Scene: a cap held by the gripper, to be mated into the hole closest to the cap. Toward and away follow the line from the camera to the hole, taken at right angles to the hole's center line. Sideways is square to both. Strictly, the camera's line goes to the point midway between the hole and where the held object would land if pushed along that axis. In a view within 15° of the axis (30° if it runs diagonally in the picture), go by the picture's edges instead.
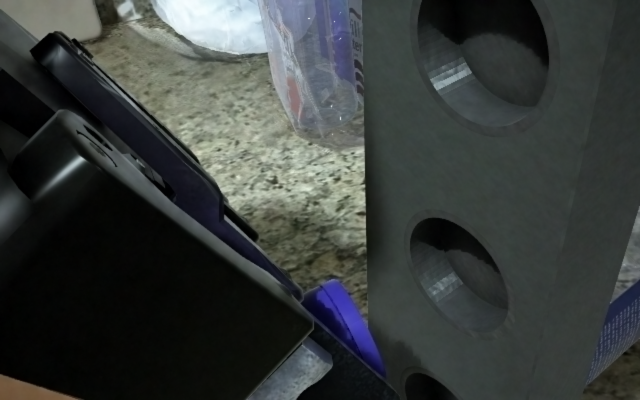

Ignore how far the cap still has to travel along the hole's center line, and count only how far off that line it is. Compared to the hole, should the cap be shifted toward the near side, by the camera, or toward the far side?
Toward the near side, 3.9 mm.
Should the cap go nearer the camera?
Yes
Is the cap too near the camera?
No
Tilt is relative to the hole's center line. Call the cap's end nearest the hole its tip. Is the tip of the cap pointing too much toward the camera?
Yes
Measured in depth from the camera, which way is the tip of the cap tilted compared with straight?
Toward the camera
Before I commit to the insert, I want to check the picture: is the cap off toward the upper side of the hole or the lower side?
It's off toward the upper side in the picture.
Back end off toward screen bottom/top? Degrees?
Toward screen top, 7.1°
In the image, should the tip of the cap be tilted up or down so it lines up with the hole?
up
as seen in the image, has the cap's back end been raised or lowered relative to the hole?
it's been raised.
